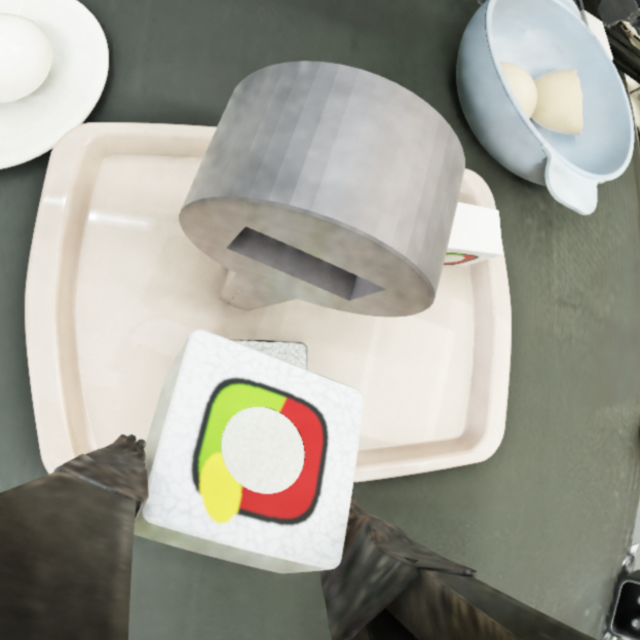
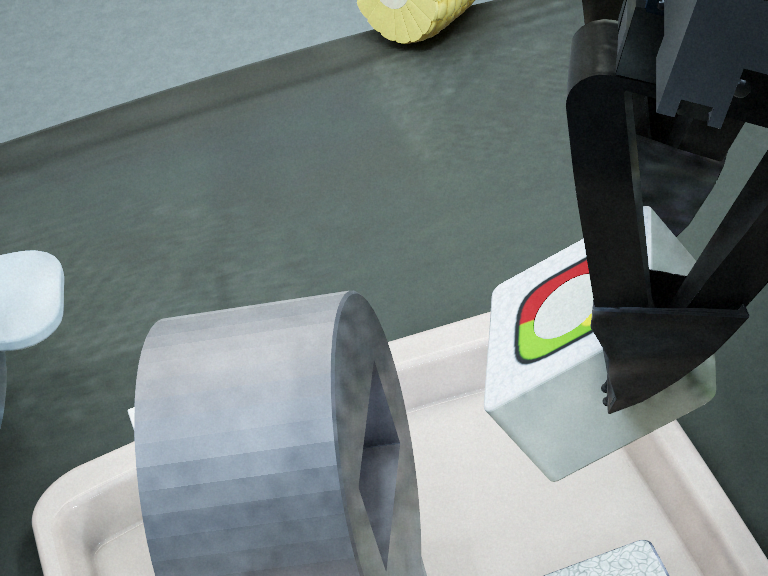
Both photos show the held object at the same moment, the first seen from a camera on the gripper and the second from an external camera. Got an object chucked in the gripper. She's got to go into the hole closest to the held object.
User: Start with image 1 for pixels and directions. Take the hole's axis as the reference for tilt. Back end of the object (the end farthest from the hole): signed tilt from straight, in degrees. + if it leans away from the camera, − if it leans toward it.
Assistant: -23°

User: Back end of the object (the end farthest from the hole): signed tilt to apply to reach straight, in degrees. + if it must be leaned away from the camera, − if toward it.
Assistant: 23°

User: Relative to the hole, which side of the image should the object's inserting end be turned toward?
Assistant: Right

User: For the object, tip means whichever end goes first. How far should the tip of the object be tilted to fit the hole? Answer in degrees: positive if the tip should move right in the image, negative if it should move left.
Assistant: +6°

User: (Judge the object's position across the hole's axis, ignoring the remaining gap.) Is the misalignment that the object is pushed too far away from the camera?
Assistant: No

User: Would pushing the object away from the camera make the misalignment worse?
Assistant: No

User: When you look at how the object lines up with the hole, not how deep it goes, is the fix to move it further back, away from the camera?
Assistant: Yes
